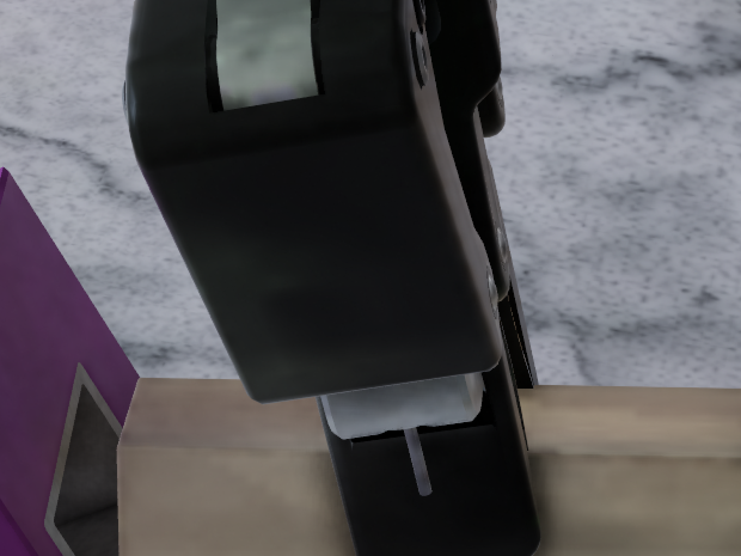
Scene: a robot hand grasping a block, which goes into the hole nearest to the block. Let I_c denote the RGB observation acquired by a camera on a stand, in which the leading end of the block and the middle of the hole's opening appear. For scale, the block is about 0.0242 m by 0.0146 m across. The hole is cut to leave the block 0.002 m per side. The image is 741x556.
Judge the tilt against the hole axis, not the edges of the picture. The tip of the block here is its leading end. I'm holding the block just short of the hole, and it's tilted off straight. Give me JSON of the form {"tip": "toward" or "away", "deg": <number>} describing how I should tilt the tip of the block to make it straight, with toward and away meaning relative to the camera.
{"tip": "away", "deg": 15}
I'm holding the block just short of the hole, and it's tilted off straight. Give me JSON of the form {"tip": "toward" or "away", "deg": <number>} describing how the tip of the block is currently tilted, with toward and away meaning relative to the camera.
{"tip": "toward", "deg": 15}
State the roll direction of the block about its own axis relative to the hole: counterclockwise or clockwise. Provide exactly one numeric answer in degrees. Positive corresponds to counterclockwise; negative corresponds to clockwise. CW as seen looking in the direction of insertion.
-16
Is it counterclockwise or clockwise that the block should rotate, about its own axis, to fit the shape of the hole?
Counterclockwise
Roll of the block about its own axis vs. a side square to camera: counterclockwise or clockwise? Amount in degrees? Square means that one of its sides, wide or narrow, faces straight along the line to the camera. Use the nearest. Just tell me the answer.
Counterclockwise, 21°
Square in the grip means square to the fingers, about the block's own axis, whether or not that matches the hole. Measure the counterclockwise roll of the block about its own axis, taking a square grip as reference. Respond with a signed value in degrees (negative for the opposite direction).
-15
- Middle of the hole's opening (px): (104, 506)
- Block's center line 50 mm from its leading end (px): (542, 475)
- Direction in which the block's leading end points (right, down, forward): [-0.99, -0.01, 0.10]
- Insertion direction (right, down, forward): [-0.88, 0.36, 0.33]
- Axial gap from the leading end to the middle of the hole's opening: 5 mm
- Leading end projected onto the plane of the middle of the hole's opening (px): (91, 480)
